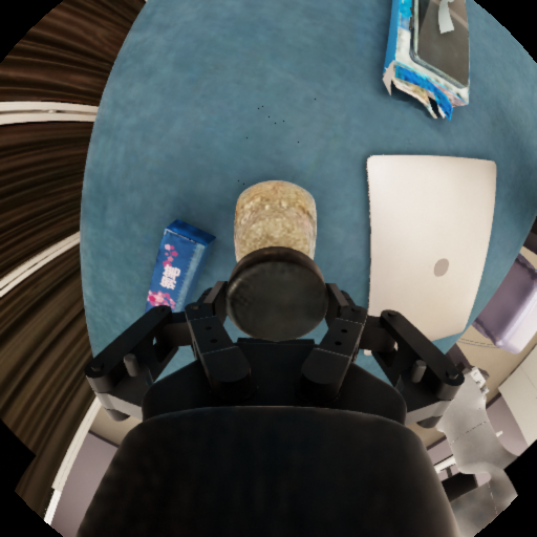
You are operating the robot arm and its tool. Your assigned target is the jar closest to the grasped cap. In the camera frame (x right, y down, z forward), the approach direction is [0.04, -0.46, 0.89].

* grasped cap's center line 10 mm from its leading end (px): [276, 298]

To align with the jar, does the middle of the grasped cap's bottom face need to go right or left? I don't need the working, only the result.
left

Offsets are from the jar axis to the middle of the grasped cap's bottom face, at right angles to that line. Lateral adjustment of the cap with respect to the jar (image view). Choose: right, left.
Left

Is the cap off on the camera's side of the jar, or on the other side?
the other side

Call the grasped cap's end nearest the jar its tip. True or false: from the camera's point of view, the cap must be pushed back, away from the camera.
False

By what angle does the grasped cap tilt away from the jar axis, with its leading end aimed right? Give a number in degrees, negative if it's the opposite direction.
-0.3
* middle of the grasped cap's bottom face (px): [276, 289]
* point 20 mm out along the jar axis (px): [273, 263]
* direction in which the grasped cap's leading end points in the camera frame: [0.04, -0.50, 0.86]
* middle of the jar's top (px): [274, 252]
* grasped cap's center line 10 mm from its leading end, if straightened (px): [276, 298]
